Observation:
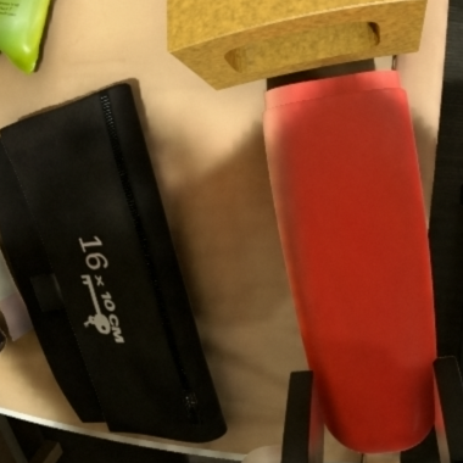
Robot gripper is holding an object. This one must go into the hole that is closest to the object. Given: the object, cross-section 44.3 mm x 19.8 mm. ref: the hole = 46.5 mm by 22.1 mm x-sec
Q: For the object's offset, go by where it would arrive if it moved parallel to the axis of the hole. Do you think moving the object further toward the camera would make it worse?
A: No

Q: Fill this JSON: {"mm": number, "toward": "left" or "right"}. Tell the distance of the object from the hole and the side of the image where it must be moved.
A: {"mm": 7.0, "toward": "left"}

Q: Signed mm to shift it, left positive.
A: 7.0 mm

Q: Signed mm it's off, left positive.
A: -7.0 mm
